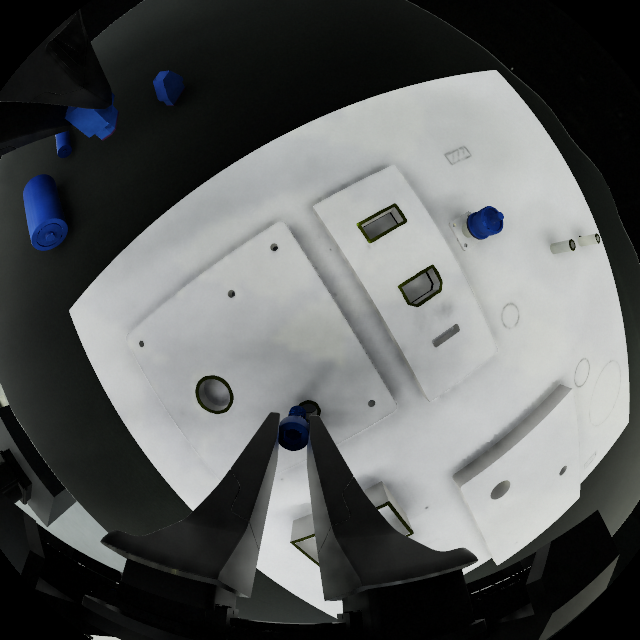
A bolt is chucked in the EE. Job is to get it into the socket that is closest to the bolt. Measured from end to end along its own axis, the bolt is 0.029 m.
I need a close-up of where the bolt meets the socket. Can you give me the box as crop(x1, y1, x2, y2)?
crop(240, 380, 340, 480)
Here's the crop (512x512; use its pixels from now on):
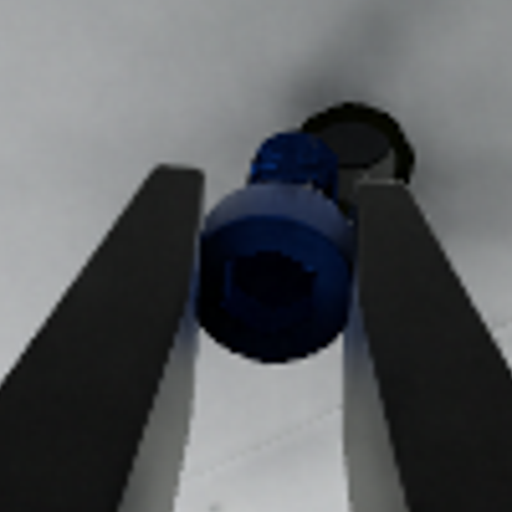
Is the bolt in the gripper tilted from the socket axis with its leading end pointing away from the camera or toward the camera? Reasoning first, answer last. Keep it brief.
Leading end at x=295, y=169
20 mm back along its center line: x=279, y=251
If it were straight, that would be at x=277, y=265
The difference has a component of 14.1 px toward the camera
At about 10.71 px/mm, that's 14.1 / 10.71 = 1.3 mm
Its rear end leans asin(1.3 / 20) = 4° that way, so its leading end points away from the camera
Answer: Away
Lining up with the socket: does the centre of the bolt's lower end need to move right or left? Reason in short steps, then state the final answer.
Leading end at x=295, y=169, socket at x=350, y=163
Gap along the axis ≈ 4.5 mm
Pushed straight in, it lands at x=299, y=151
Its miss has a component of 52.2 px left
Scale that way ≈ 10.31 px/mm
Offset = 52.2 / 10.31 = 5.1 mm
Answer: Right
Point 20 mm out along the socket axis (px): x=341, y=255
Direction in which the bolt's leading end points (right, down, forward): [-0.01, 0.00, 1.00]
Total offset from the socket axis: 5.1 mm
